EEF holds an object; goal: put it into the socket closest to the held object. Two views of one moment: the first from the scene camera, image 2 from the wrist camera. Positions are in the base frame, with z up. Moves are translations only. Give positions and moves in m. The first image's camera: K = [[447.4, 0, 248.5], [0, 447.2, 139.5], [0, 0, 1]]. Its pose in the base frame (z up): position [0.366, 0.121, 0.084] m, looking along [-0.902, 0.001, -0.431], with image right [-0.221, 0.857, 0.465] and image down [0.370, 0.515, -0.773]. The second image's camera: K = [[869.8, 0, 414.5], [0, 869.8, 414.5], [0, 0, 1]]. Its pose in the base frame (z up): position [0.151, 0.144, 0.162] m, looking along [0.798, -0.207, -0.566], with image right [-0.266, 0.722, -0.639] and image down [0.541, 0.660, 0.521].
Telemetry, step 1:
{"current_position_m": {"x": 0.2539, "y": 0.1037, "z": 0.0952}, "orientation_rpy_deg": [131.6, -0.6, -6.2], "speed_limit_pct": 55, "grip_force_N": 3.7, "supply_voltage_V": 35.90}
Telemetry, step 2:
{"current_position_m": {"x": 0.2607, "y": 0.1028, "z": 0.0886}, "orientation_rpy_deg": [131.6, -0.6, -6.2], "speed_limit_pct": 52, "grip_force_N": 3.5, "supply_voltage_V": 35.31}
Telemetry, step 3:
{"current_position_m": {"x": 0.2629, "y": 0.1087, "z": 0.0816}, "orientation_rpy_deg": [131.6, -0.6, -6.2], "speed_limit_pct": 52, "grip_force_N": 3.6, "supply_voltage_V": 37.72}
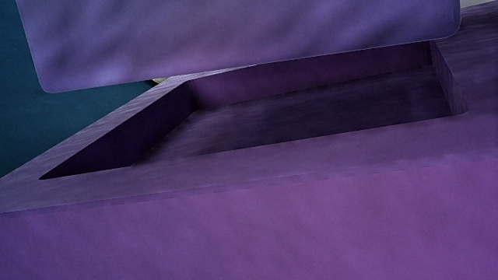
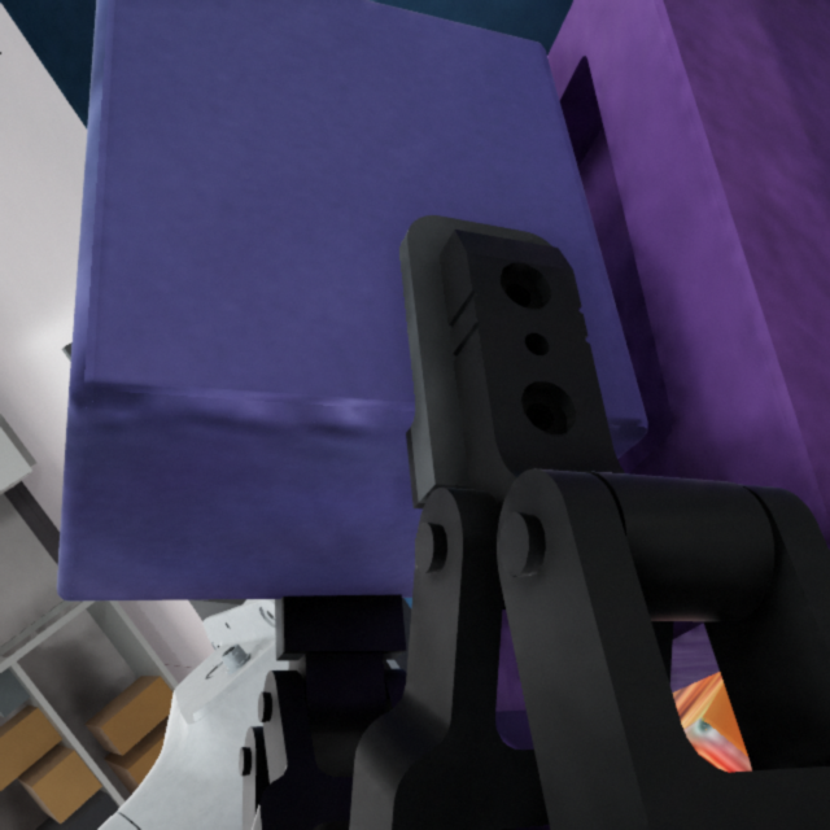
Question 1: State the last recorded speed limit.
52%

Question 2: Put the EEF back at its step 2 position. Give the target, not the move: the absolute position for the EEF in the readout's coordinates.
{"x": 0.2607, "y": 0.1028, "z": 0.0886}

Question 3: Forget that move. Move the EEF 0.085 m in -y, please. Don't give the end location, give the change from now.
{"x": 0.0000, "y": -0.0850, "z": 0.0000}
